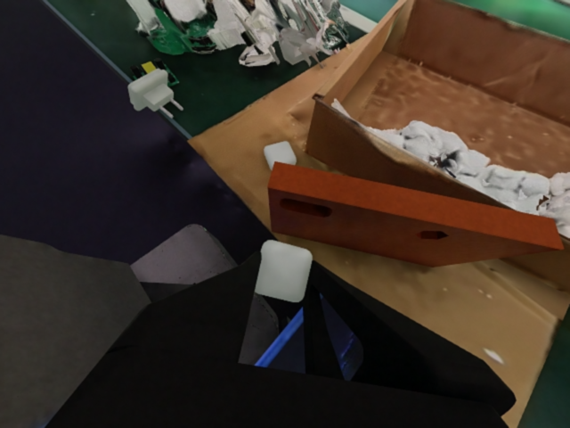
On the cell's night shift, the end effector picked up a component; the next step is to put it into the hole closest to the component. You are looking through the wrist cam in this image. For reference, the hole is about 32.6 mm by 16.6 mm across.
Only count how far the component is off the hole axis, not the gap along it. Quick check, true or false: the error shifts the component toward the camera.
False

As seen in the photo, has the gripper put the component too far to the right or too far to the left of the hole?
It has put it too far to the left.

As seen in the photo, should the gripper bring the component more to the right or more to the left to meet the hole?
It should bring it more to the right.

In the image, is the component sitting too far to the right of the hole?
No

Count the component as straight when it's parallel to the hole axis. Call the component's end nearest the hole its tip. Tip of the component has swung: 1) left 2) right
2

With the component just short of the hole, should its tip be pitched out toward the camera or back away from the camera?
Back away from the camera
